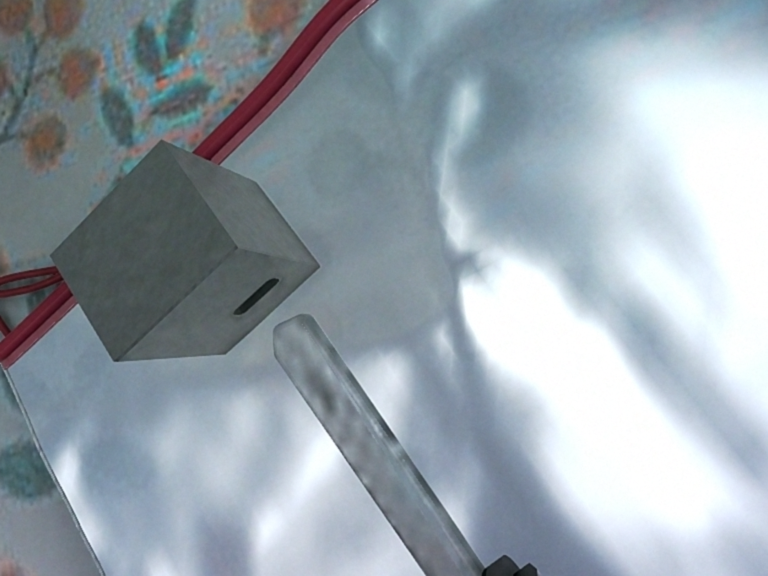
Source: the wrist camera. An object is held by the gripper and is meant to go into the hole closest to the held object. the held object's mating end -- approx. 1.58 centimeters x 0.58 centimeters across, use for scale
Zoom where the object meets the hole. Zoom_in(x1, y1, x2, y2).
zoom_in(190, 230, 460, 500)
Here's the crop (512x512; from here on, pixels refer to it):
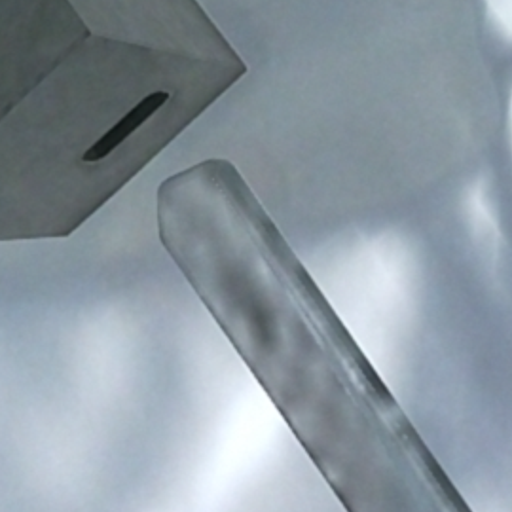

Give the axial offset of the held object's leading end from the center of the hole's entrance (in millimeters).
11.3

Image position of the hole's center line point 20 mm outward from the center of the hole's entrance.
(198,230)

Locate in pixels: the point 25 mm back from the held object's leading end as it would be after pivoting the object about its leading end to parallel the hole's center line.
(270,309)

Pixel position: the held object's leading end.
(174,173)

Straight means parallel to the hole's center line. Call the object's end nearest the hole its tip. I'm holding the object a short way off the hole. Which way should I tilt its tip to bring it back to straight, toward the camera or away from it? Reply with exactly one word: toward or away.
away

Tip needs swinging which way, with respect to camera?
Away from the camera.

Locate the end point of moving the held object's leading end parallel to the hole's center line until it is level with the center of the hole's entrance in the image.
(133,116)

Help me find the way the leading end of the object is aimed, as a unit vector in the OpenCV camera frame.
[-0.59, -0.78, 0.23]

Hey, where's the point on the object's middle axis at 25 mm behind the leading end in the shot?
(269,310)

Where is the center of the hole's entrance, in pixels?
(125,126)

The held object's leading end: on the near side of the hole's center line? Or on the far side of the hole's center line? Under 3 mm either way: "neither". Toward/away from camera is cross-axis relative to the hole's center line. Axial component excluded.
neither

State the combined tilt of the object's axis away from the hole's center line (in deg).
1.6
